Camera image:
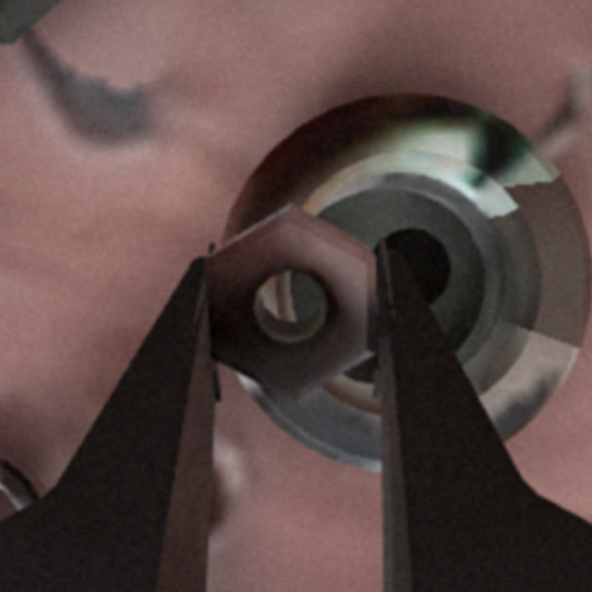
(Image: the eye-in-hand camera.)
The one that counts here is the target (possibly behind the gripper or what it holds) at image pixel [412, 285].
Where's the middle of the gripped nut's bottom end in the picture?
(293, 288)
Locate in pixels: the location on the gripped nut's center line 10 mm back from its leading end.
(290, 309)
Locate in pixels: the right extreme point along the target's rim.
(539, 281)
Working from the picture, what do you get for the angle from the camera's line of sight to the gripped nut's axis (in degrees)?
10
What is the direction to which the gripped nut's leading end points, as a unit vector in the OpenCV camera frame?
[0.06, 0.03, 1.00]
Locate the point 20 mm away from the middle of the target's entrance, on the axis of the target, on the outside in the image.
(445, 297)
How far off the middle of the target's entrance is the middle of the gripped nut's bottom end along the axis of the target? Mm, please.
Can't tell exactly when looking along the axis: probably 0 to 7 mm. A side view would settle it.
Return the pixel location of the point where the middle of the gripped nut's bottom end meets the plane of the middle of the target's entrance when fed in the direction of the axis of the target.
(294, 287)
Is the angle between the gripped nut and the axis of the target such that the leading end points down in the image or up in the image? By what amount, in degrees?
7° up
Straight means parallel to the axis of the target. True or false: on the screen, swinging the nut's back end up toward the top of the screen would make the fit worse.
False
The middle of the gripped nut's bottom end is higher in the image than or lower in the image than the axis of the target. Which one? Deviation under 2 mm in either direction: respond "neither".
neither
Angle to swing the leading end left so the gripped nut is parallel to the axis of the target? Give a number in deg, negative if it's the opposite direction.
0
